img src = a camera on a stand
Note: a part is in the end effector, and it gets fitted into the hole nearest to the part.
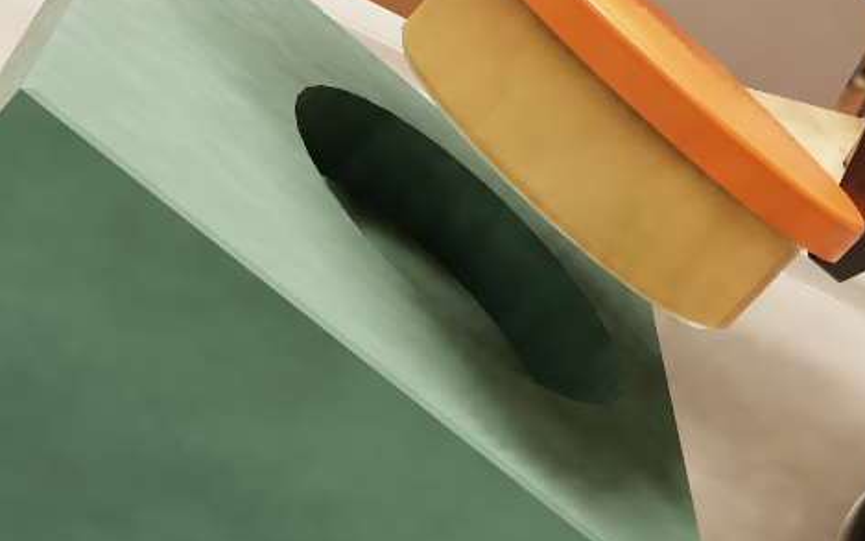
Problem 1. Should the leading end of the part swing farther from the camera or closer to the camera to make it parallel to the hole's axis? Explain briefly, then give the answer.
If it were straight, the part would be seen about 77° from end-on
It's seen about 81° from end-on
Its rear end leans 81 - 77 = 4° farther from the camera, so its leading end points closer to the camera
Answer: farther
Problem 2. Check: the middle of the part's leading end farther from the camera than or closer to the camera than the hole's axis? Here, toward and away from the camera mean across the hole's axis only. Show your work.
Leading end at (559, 182), hole at (463, 240)
Gap along the axis ≈ 20.2 mm
Pushed straight in, it lands at (472, 271)
Its miss has a component of 16.1 px closer to the camera
Scale that way ≈ 1.79 px/mm
Offset = 16.1 / 1.79 = 9.0 mm
Answer: closer
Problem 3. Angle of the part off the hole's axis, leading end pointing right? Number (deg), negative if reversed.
1
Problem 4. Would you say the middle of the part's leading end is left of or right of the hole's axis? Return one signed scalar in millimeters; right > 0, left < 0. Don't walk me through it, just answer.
4.4
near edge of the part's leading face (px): (533, 210)
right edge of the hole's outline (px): (621, 394)
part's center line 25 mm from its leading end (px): (669, 63)
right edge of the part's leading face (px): (719, 330)
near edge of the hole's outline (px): (414, 289)
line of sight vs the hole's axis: 74°
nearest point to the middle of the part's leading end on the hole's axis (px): (548, 152)
